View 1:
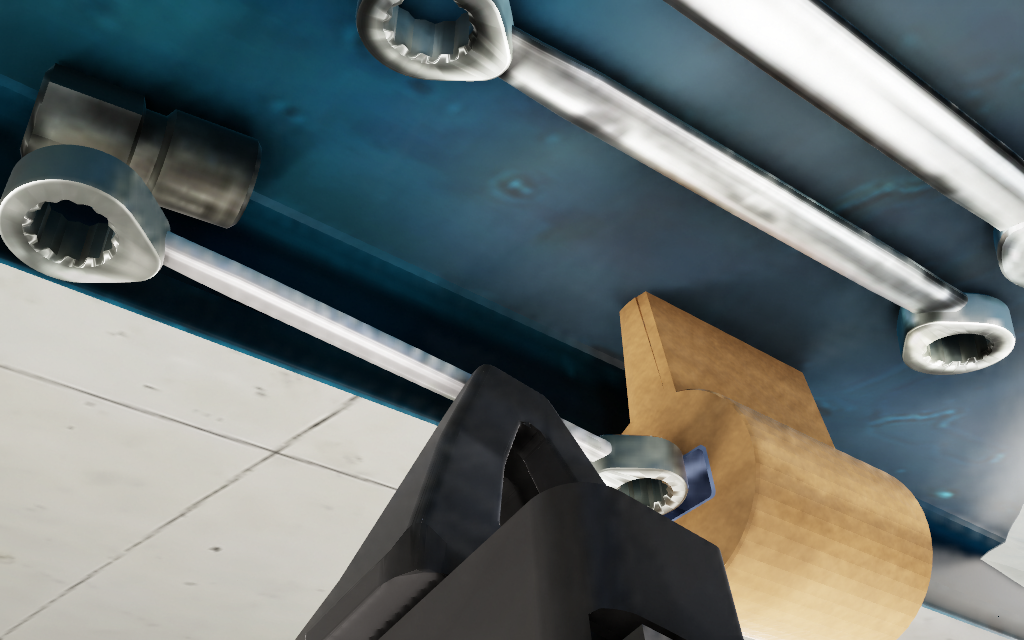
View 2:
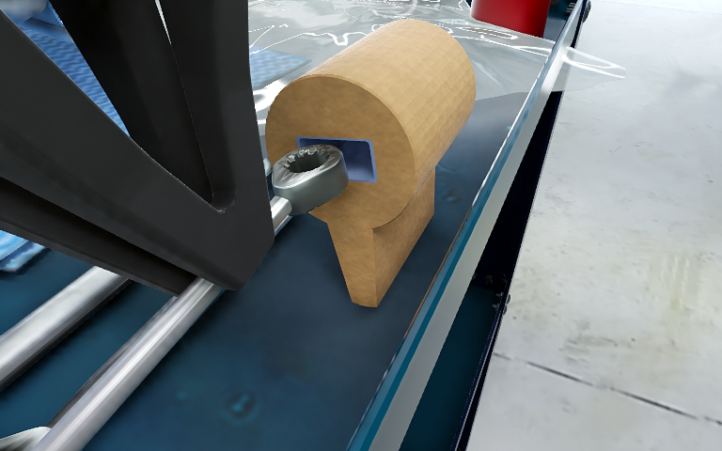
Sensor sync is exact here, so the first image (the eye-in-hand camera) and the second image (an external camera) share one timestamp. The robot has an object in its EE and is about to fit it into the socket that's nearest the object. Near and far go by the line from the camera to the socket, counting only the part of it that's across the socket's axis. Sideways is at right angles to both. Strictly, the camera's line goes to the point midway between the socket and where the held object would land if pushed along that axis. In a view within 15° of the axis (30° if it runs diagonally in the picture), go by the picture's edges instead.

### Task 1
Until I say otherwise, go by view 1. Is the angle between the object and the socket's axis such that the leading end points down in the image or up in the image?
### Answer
down

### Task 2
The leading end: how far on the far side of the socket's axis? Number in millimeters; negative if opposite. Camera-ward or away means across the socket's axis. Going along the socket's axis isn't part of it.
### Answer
-2.0

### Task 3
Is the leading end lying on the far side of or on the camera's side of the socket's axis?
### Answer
camera's side

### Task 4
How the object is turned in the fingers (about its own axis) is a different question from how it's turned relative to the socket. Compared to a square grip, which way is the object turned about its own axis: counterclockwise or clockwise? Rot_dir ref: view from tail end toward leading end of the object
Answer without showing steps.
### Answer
clockwise

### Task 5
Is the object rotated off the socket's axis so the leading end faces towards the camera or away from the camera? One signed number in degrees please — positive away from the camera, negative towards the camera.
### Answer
-3

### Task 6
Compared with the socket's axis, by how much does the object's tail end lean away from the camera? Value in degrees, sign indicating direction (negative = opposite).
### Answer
3

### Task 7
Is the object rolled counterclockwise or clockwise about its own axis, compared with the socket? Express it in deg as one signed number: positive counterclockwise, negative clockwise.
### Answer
2

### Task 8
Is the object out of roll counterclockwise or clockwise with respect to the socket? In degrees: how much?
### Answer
2 deg counterclockwise
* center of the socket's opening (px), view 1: [669, 493]
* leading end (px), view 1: [672, 492]
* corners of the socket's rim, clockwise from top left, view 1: [629, 492], [701, 446], [712, 495], [637, 540]
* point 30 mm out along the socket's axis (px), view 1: [551, 448]
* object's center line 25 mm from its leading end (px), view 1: [573, 447]
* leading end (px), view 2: [327, 157]
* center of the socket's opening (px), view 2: [336, 159]
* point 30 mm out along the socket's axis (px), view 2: [270, 222]
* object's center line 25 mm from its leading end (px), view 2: [275, 215]
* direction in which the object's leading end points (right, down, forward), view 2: [0.40, -0.59, 0.70]
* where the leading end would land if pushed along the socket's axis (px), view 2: [329, 155]
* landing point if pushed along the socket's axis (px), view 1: [676, 494]

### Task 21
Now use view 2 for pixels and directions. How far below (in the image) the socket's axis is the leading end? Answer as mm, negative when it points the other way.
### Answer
-1.9

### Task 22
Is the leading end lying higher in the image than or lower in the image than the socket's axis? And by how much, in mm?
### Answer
1.9 mm higher

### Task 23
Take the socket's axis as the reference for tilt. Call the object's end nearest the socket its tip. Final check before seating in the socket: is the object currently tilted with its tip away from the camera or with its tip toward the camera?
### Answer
It is tilted with its tip 2° toward the camera.
